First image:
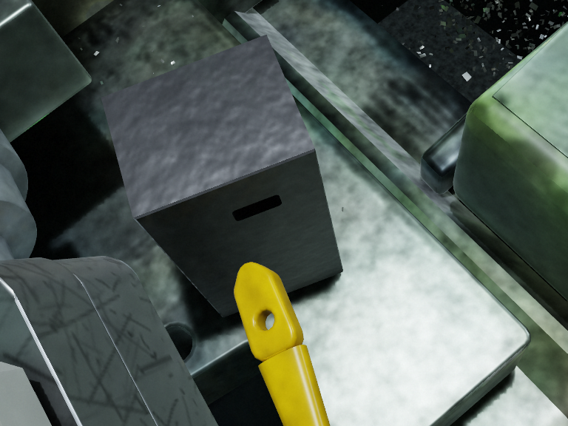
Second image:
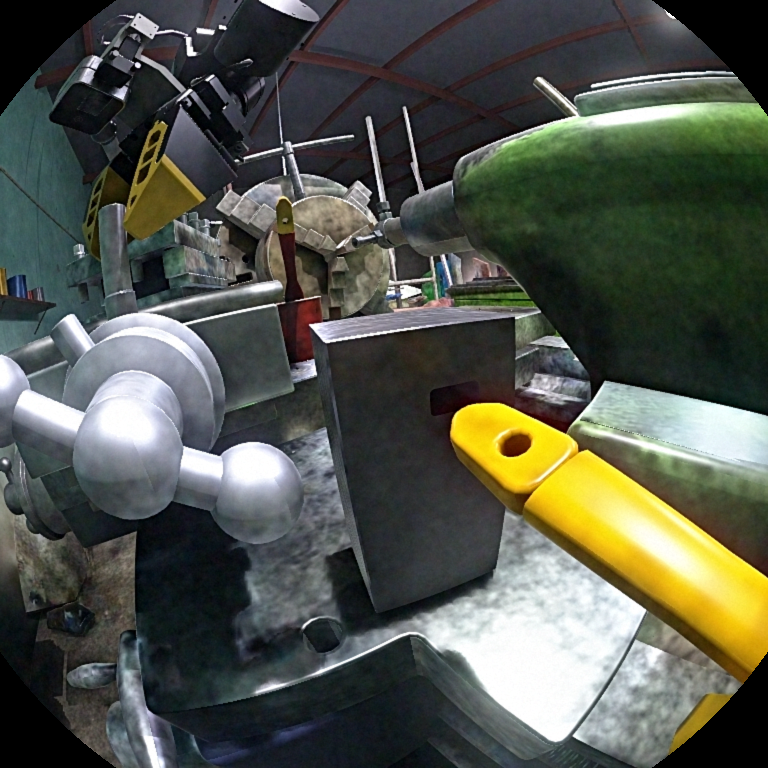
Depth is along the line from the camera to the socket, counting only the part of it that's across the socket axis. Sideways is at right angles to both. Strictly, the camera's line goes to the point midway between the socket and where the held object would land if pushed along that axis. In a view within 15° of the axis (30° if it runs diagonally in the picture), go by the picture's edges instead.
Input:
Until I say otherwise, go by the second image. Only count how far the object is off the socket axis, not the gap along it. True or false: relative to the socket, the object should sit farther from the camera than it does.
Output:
True
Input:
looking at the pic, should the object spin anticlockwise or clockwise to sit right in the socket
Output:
clockwise
